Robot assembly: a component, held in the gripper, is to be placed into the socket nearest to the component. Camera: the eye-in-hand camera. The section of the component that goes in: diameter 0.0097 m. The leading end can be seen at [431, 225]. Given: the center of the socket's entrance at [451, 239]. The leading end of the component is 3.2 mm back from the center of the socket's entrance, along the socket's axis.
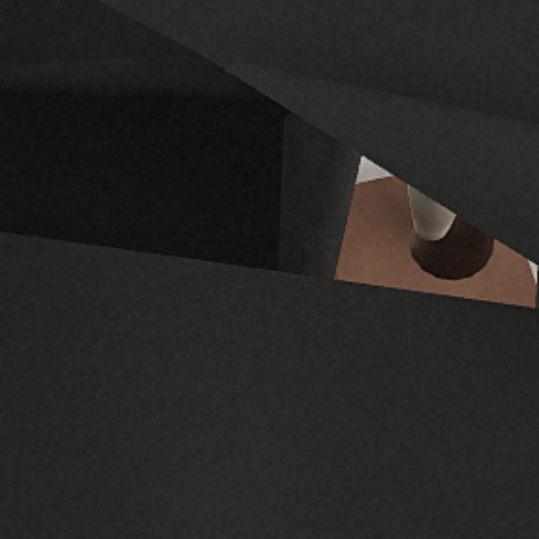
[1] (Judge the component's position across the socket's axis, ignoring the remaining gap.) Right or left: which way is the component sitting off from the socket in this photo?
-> left
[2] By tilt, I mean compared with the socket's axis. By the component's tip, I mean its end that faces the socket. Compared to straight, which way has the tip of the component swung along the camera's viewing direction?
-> Toward the camera
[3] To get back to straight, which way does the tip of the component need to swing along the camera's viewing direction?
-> Away from the camera
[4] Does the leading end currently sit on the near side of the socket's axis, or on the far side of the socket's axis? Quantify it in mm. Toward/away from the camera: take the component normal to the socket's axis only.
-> 0.0 mm
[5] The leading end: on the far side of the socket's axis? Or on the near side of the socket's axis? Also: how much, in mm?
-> 0.0 mm
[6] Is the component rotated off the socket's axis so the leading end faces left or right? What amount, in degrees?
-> 0 deg
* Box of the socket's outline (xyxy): [408, 201, 493, 280]
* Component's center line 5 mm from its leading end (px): [434, 206]
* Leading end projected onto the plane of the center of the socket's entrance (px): [429, 236]
